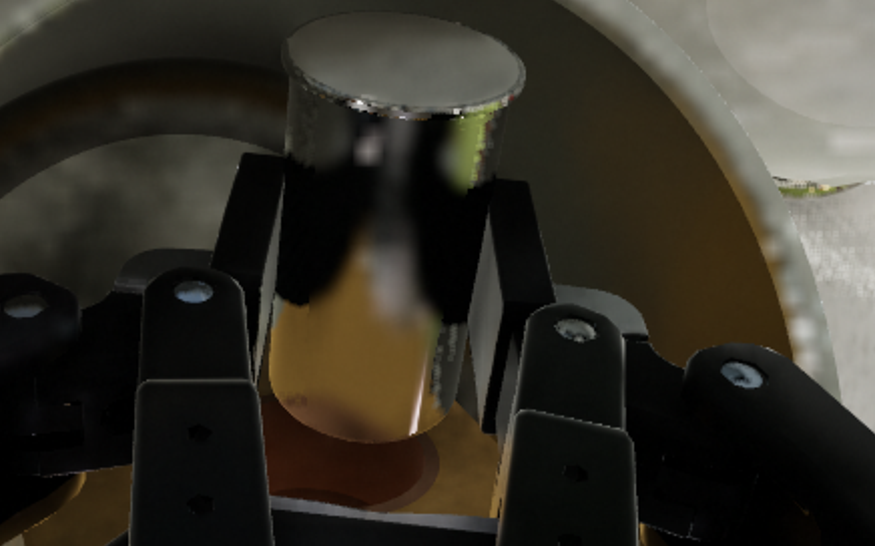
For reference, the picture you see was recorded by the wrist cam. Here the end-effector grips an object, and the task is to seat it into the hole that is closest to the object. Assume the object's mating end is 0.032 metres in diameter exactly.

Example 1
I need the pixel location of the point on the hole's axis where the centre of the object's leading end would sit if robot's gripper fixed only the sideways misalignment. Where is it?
[331, 400]

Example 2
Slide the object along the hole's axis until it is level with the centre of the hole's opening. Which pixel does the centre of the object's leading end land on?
[356, 425]

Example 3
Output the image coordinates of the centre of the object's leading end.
[362, 379]

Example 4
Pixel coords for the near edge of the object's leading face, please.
[355, 446]

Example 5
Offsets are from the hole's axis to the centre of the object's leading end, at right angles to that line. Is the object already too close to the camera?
No

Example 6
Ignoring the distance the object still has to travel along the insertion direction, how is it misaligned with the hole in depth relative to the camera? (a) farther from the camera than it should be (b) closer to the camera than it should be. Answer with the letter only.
a

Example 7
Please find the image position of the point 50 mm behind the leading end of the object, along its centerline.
[395, 117]

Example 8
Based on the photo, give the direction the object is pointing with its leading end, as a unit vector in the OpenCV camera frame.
[-0.09, 0.87, 0.49]

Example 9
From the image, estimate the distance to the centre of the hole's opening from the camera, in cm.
18.5 cm

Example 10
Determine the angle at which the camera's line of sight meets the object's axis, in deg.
50°

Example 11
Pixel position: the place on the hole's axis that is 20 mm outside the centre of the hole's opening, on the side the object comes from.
[338, 339]

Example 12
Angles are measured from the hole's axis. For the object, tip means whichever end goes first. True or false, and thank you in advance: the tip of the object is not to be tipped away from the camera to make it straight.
True

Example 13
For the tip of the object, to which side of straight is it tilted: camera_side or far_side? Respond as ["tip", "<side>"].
["tip", "far_side"]

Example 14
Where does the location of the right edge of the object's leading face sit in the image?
[456, 391]

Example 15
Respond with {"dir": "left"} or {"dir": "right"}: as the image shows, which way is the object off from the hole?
{"dir": "right"}

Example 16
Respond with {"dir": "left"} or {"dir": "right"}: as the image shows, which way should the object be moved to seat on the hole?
{"dir": "left"}

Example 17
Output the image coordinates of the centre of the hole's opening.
[325, 448]
